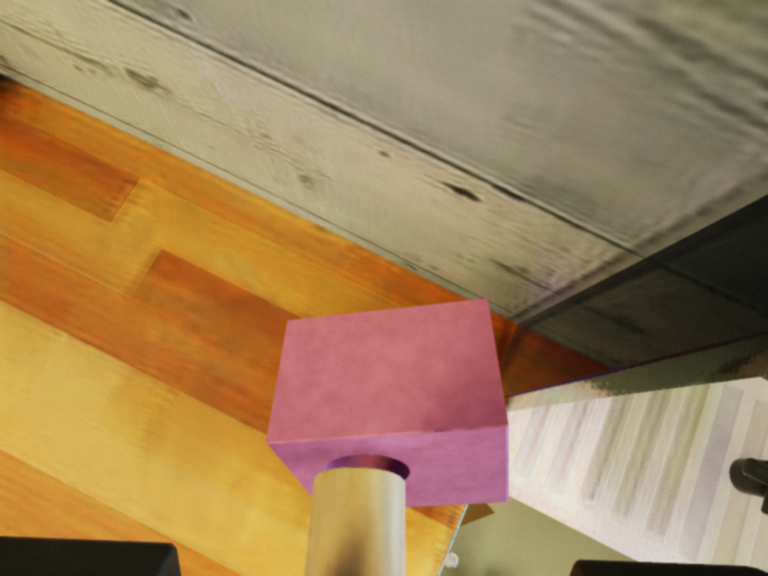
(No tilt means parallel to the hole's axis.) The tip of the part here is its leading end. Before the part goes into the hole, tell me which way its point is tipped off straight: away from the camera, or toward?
Toward
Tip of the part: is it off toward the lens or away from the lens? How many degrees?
Toward the lens, 5°
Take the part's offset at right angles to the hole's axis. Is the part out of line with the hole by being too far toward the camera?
Yes
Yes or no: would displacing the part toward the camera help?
No
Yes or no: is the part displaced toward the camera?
Yes
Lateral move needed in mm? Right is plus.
2.5 mm
